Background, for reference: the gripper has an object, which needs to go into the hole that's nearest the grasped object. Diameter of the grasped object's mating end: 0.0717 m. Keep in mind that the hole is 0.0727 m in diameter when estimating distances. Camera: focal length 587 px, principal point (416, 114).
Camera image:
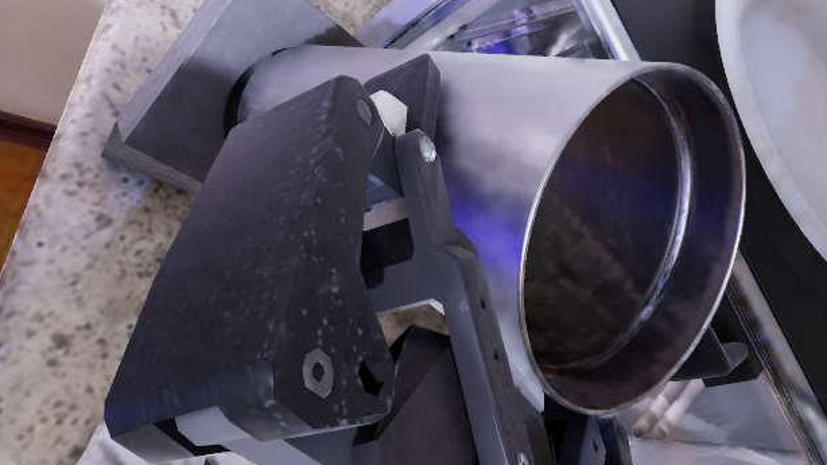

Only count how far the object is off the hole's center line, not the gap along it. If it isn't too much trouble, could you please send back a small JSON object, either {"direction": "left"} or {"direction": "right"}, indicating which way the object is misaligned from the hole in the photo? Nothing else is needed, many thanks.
{"direction": "right"}
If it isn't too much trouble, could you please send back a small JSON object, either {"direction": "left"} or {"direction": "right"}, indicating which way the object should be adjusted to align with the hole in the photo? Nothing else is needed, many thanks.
{"direction": "left"}
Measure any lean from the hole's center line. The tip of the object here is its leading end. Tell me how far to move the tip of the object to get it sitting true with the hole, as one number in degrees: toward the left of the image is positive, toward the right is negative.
-4°
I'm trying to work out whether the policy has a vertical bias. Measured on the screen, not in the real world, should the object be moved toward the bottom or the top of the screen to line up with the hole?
Bottom
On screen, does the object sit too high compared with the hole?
Yes
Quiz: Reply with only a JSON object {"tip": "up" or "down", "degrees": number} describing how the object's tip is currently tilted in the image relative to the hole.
{"tip": "down", "degrees": 7}
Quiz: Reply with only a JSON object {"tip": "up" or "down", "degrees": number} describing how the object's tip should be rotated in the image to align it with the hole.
{"tip": "up", "degrees": 7}
